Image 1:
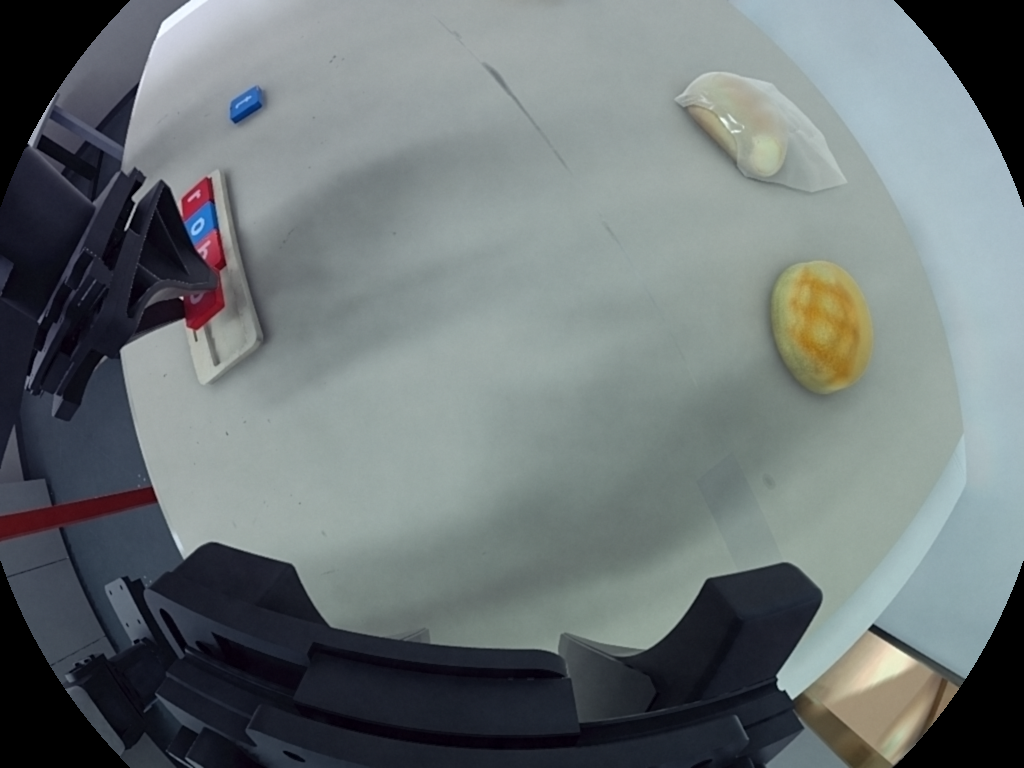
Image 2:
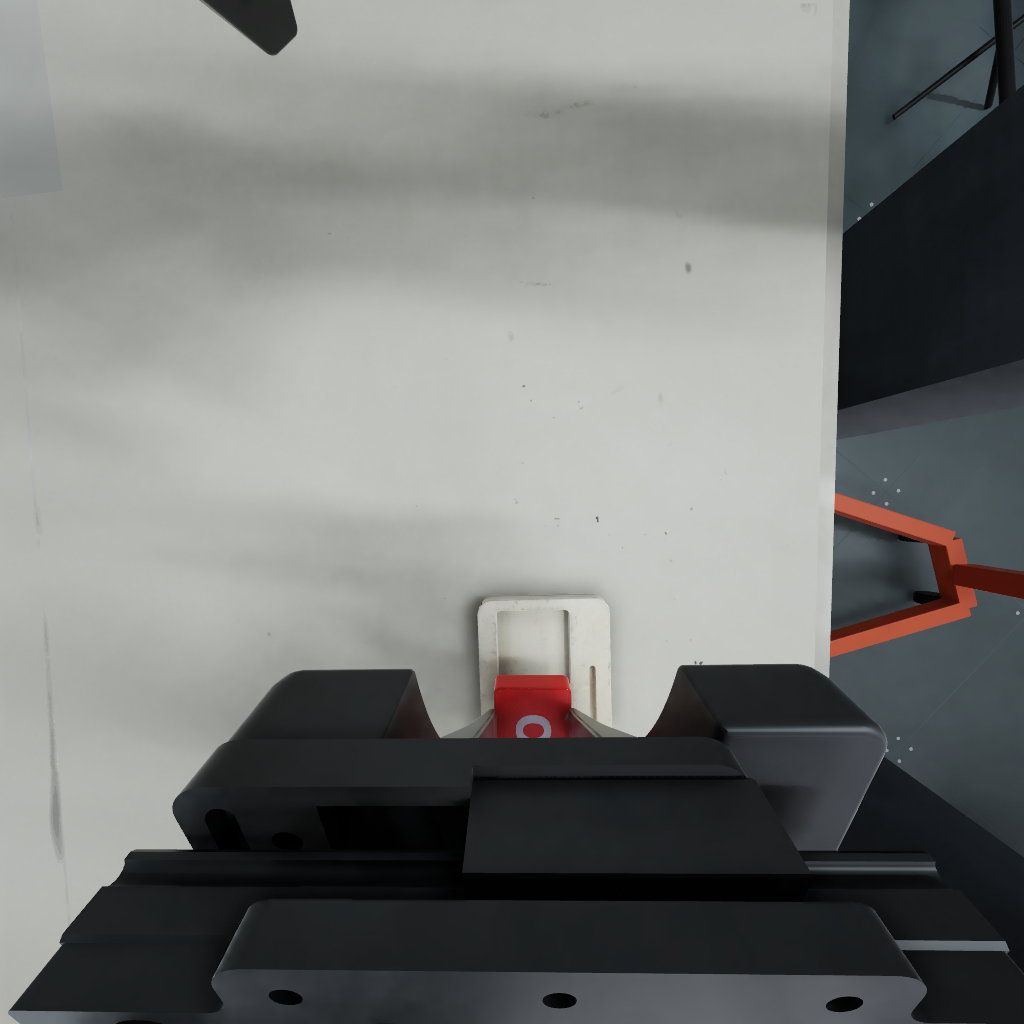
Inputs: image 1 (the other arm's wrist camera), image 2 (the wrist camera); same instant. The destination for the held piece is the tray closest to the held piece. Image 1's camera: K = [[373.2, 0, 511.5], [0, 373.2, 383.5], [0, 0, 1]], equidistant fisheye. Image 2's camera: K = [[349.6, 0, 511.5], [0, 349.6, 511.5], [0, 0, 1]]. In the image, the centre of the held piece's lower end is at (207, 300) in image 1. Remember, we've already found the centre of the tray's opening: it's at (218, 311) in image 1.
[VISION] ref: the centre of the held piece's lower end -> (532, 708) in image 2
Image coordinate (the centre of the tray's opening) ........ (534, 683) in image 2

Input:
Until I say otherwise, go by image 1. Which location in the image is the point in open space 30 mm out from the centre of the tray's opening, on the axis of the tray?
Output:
(189, 301)
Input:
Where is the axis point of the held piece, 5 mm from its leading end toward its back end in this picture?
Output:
(202, 298)
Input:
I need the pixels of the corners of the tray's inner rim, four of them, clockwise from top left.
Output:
(194, 285), (225, 258), (247, 341), (214, 368)
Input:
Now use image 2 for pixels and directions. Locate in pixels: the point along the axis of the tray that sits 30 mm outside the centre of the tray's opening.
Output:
(536, 724)
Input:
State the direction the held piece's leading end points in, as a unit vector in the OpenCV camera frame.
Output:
[0.02, -0.12, 0.99]
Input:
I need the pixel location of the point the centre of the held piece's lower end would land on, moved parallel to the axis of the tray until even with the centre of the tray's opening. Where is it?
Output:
(531, 693)
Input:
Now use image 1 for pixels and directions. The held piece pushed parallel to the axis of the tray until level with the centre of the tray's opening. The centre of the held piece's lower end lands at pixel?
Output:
(218, 304)
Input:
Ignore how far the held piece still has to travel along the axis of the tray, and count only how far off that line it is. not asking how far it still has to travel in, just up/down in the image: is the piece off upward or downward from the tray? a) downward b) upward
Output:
b
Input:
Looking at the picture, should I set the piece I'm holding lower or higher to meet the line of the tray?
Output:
lower
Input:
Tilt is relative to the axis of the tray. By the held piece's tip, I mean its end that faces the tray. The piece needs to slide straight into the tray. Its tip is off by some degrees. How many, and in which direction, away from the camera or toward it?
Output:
3.5 degrees, toward the camera.
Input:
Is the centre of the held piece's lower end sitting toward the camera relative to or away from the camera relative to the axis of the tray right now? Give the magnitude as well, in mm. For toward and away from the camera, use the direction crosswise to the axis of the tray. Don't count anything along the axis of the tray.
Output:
Away, 2.4 mm
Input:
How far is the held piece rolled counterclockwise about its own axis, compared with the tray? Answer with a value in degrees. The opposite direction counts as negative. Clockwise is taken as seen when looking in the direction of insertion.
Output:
-1.2
